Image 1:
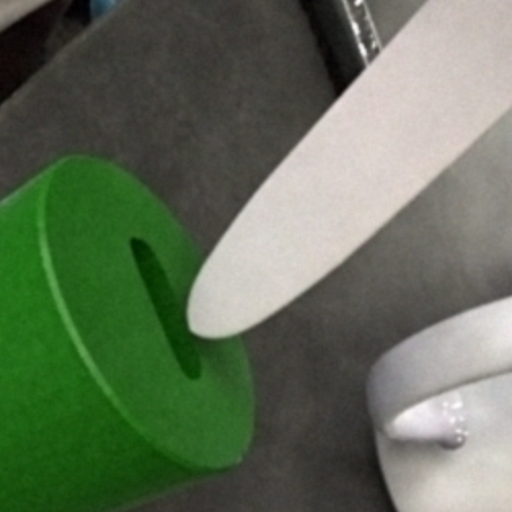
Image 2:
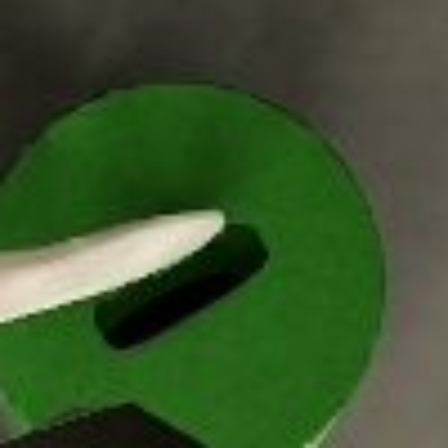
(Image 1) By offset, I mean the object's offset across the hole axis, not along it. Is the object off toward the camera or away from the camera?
away from the camera
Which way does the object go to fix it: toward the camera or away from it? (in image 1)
Toward the camera, 1.9 mm.
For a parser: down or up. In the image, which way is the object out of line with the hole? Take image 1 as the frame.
down
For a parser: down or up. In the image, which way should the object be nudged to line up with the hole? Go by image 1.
up
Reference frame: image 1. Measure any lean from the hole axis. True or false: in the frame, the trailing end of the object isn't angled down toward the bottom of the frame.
True
